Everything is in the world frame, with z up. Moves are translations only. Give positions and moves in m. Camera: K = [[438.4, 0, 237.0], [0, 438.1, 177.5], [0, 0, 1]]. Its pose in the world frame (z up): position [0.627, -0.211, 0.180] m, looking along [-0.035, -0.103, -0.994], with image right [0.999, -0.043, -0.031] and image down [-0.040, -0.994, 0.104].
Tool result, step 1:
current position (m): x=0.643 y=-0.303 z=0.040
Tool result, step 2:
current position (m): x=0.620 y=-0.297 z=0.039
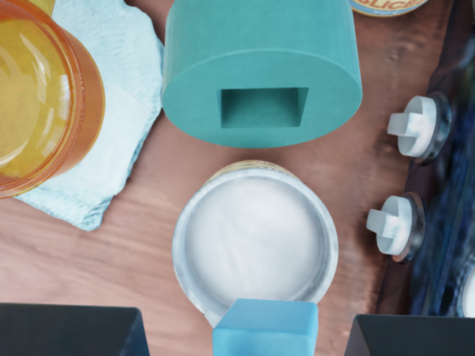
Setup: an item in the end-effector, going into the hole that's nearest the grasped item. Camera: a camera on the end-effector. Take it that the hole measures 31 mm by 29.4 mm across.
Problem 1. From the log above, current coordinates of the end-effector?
x=0.620 y=-0.297 z=0.039
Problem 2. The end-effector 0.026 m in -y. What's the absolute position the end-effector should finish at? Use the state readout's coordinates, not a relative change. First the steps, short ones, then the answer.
Now at x=0.620 y=-0.297 z=0.039
Move by x=0.000 y=-0.026 z=0.000
x: 0.620 + 0.000 = 0.620
y: -0.297 - 0.026 = -0.323
z: 0.039 + 0.000 = 0.039
Answer: x=0.620 y=-0.323 z=0.039
